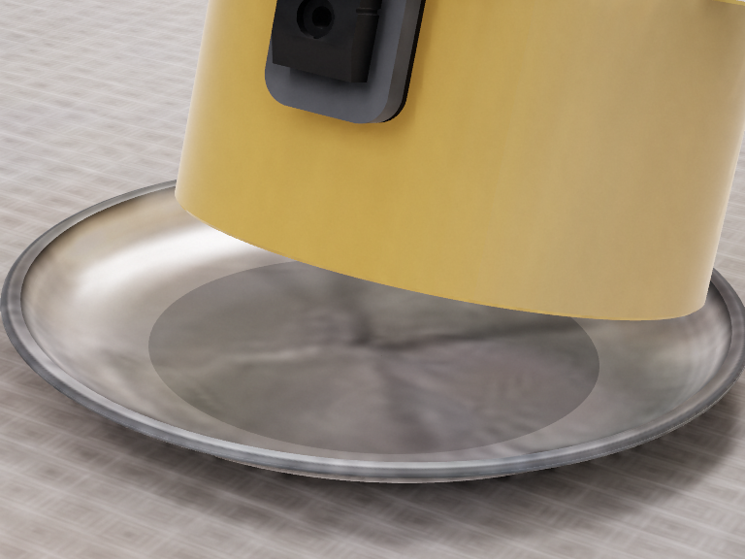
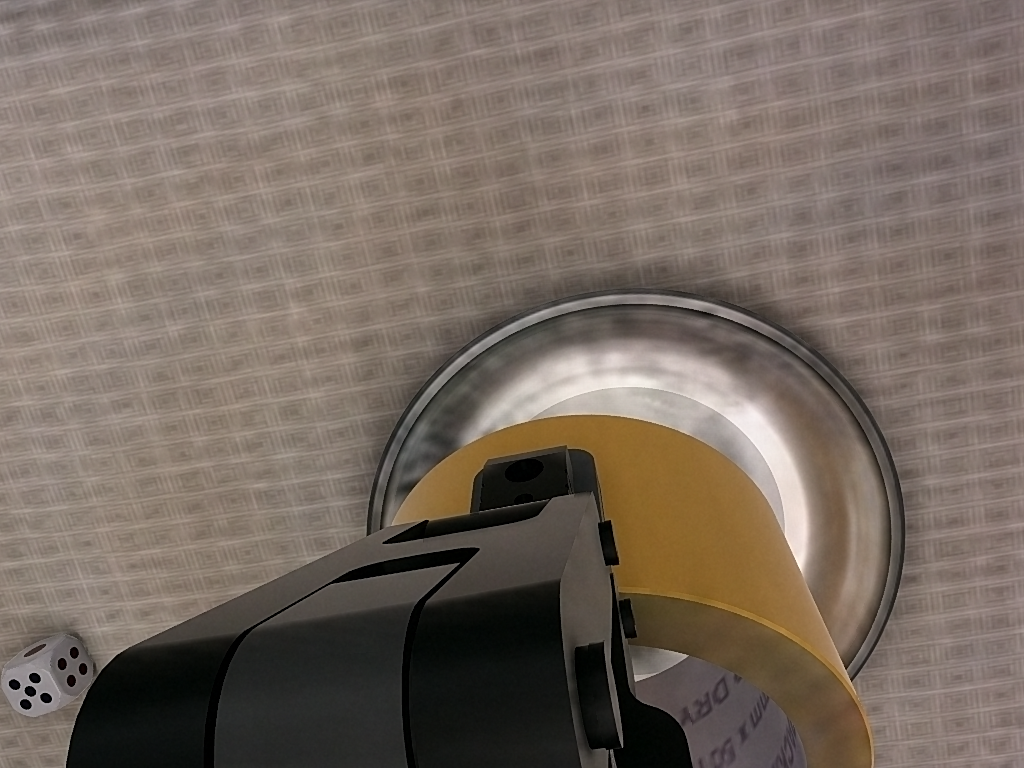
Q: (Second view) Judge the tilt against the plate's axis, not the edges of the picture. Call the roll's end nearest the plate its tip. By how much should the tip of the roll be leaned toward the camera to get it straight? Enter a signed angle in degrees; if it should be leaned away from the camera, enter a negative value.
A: -15°
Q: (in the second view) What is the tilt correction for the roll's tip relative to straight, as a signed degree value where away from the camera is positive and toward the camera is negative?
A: +15°
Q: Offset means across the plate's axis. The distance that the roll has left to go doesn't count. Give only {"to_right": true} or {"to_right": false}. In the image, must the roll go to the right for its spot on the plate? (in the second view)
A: {"to_right": true}
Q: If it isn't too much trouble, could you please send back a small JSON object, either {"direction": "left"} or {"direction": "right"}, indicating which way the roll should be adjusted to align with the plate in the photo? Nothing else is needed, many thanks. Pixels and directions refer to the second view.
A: {"direction": "right"}
